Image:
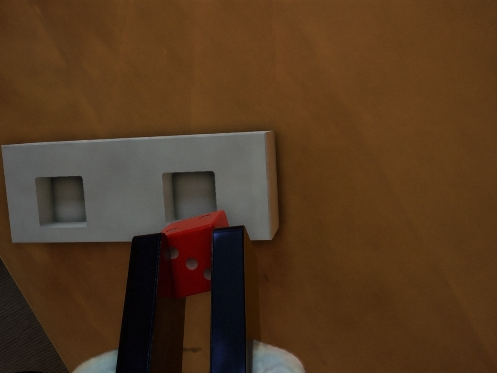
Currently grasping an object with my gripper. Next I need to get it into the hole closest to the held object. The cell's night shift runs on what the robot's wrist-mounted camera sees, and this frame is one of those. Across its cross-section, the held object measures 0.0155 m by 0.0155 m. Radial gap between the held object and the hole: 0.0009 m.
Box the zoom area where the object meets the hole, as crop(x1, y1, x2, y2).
crop(130, 130, 350, 350)
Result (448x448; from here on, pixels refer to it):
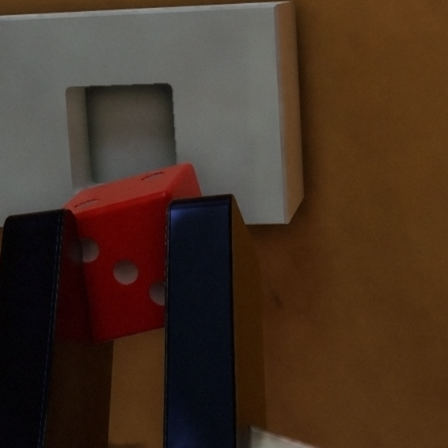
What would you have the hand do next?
Tilt the object's tail end 3 deg left and 3 deg toward the top of the picture, pivoting on its leading end. Twist it 13 deg clockwise, as seen from its tail end. Shift the object 12.8 mm left and 7.0 mm toward the top of the picture. Then guide it straight in.
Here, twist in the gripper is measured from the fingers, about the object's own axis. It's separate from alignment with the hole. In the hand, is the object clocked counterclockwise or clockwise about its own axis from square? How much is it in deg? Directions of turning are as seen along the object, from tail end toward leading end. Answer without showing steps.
counterclockwise, 9 deg
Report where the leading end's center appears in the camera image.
[152, 232]
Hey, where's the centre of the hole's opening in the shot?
[121, 139]
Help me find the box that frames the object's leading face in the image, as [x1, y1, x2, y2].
[78, 159, 227, 302]
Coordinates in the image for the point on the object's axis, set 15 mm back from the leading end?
[124, 270]
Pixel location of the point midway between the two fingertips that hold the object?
[141, 240]
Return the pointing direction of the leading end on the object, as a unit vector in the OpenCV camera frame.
[0.13, -0.18, 0.98]
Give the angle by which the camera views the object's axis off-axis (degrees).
21 deg
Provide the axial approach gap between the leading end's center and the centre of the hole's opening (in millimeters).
29.1 mm
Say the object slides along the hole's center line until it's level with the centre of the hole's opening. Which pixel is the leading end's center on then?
[202, 187]
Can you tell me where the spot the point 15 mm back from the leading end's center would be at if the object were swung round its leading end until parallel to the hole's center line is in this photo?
[118, 264]
